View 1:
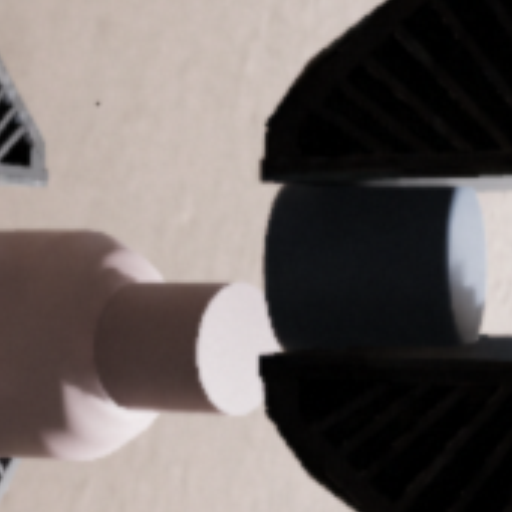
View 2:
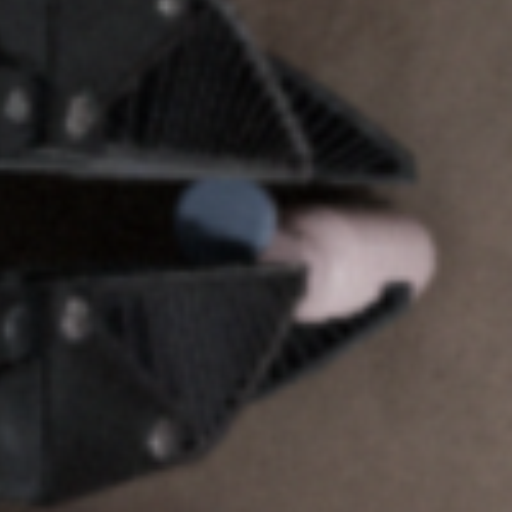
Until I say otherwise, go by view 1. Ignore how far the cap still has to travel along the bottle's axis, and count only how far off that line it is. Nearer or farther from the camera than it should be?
nearer

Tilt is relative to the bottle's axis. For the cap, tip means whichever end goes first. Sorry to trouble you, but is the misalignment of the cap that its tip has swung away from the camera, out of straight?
No

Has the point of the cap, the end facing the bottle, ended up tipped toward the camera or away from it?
Toward the camera

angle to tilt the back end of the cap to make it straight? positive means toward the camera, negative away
+17°

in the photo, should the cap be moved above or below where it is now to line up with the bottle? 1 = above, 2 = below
2

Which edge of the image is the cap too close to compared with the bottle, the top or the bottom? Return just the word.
top
